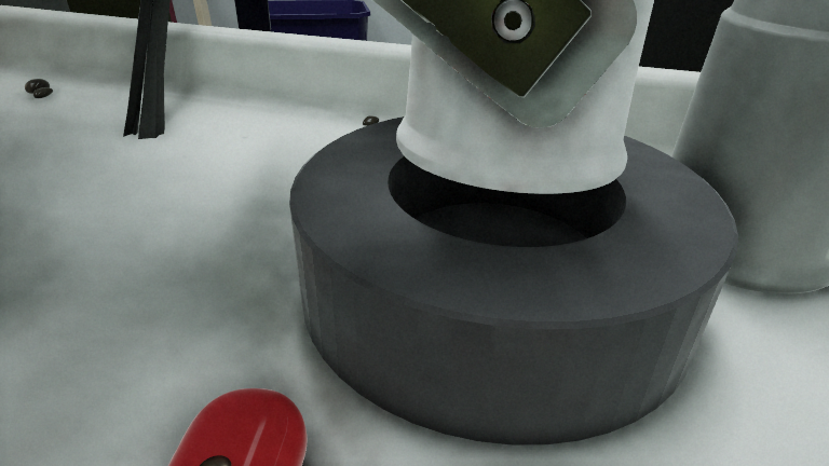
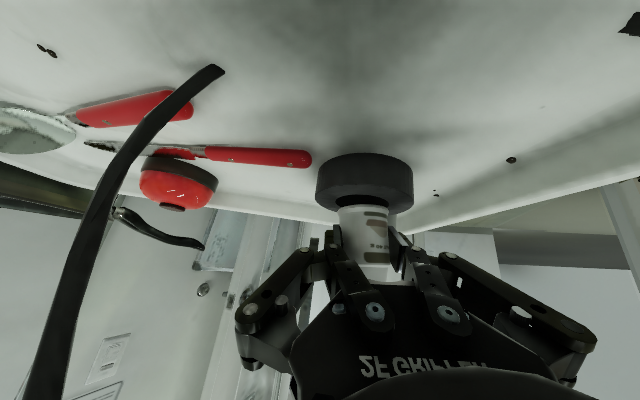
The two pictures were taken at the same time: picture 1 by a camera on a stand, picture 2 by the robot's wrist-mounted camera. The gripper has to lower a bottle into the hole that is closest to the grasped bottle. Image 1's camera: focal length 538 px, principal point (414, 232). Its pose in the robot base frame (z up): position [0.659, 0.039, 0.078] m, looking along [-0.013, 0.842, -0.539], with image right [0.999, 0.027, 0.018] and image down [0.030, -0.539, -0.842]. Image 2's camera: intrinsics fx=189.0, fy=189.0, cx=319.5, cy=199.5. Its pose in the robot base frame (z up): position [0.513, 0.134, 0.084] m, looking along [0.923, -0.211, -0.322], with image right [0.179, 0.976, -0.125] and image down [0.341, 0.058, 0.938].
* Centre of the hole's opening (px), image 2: (361, 204)
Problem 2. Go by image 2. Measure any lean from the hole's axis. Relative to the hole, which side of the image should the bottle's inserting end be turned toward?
Right
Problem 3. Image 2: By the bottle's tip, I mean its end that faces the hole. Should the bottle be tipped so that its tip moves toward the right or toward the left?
Its tip should move toward the right.
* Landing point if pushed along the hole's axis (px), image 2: (362, 204)
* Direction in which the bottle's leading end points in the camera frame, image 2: [0.03, -0.95, 0.30]
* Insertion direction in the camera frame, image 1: [-0.02, 0.84, 0.54]
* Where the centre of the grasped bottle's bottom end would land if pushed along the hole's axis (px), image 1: (504, 179)
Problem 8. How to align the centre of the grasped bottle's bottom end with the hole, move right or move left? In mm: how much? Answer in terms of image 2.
Left, 1.1 mm
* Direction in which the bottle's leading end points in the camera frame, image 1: [-0.06, 0.89, 0.46]
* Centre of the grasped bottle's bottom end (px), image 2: (362, 211)
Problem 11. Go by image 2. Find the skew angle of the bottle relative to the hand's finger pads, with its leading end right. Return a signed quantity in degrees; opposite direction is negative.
0
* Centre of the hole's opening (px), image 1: (504, 181)
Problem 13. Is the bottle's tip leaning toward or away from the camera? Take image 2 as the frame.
It's leaning toward the camera.
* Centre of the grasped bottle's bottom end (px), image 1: (507, 150)
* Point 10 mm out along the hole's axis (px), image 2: (360, 215)
